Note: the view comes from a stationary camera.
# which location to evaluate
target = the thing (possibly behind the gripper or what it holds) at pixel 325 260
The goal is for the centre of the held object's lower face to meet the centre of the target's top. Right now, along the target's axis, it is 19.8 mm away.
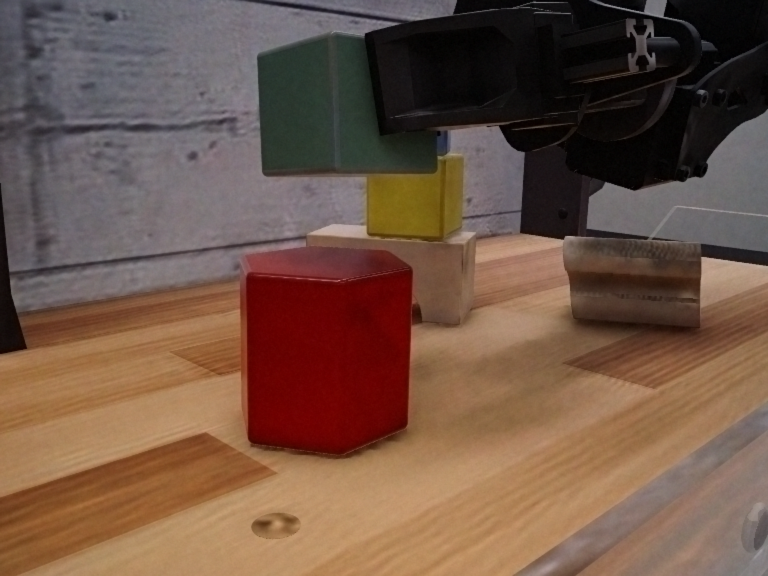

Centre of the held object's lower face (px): (348, 175)
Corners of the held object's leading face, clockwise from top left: (260, 177), (335, 173), (440, 174), (359, 177)
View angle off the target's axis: 79°
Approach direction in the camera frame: [-0.02, 0.97, 0.22]
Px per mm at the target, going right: 4.3
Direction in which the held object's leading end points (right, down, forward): [0.01, 0.99, 0.13]
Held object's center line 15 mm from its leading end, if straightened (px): (349, 108)
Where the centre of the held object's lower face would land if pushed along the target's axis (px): (348, 261)
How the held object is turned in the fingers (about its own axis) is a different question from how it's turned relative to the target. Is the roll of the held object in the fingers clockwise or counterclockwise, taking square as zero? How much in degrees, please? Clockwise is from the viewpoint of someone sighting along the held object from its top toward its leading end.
0°
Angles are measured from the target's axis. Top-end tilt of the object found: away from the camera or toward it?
The top end is tilted 6° away from the camera.
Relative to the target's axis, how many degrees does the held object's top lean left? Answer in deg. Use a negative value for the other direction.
1
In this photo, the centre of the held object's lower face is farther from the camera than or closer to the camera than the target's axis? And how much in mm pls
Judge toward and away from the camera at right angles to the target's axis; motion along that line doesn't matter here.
1.0 mm closer
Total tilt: 6°
